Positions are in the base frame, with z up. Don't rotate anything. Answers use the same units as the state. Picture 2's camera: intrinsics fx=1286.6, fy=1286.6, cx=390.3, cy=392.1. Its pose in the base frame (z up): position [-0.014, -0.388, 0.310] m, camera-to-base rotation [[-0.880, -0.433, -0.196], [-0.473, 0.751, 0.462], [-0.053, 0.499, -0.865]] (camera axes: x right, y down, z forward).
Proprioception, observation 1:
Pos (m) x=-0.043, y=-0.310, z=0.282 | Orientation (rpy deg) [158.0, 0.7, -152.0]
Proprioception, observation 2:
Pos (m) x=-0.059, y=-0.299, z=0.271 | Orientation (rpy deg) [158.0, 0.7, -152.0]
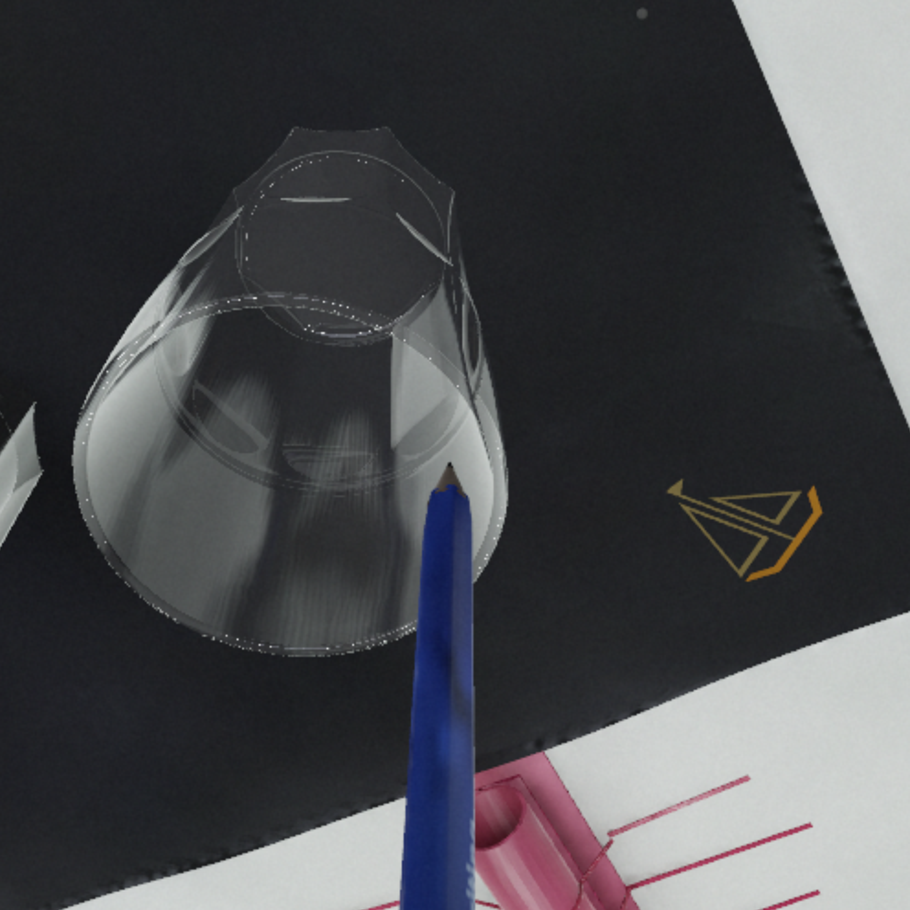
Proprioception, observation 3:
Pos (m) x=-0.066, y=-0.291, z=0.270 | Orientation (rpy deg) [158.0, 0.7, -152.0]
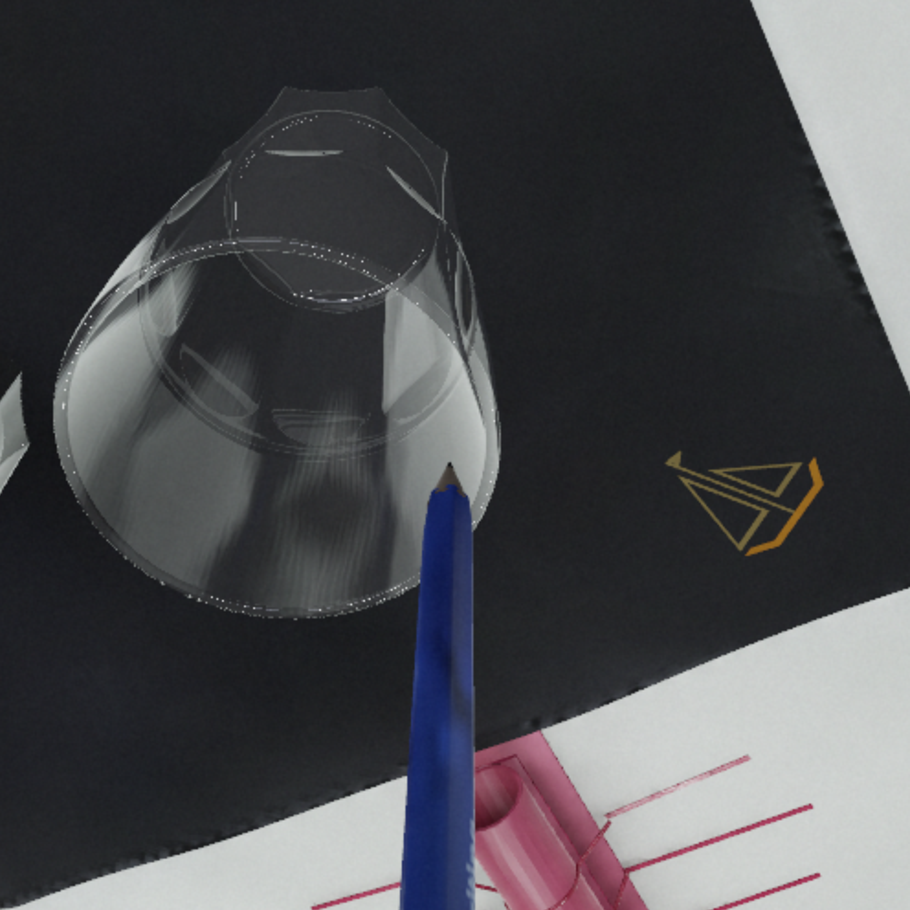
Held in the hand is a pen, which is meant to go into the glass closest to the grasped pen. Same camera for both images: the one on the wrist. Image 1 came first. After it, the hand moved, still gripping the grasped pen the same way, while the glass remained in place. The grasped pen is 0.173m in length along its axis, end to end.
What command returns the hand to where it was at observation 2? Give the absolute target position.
x=-0.059, y=-0.299, z=0.271
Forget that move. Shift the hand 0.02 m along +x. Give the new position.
x=-0.046, y=-0.291, z=0.270
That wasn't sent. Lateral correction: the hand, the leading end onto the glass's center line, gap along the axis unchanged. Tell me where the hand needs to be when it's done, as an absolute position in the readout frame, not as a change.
x=-0.039, y=-0.278, z=0.270
